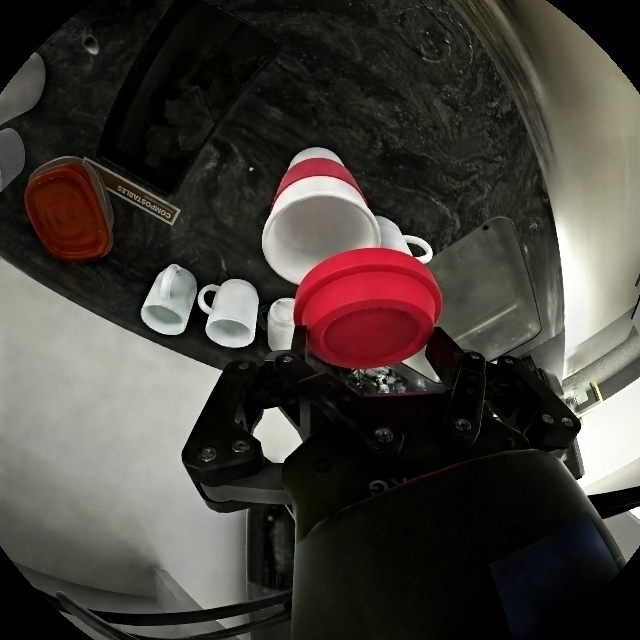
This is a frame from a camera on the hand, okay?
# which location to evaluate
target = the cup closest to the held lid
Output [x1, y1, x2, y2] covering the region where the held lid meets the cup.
[190, 70, 510, 390]
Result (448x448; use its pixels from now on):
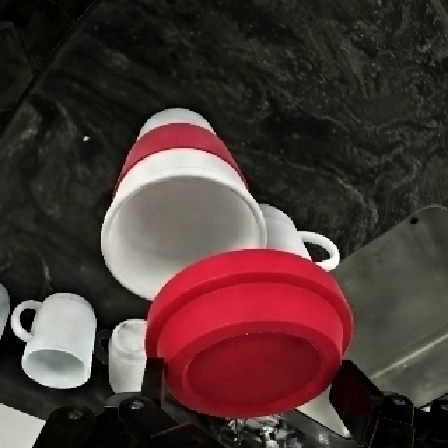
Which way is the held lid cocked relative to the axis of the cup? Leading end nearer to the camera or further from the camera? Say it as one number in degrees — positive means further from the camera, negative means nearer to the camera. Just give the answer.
-1
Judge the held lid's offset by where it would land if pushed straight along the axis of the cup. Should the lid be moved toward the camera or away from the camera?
toward the camera
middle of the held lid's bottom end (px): [247, 326]
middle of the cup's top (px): [184, 247]
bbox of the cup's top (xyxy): [100, 172, 266, 306]
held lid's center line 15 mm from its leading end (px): [251, 352]
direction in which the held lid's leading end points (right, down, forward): [0.00, -0.80, 0.60]
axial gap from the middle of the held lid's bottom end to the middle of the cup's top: 47.5 mm
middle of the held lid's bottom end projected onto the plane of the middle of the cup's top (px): [234, 263]
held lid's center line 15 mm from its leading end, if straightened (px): [252, 351]
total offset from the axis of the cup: 30.2 mm
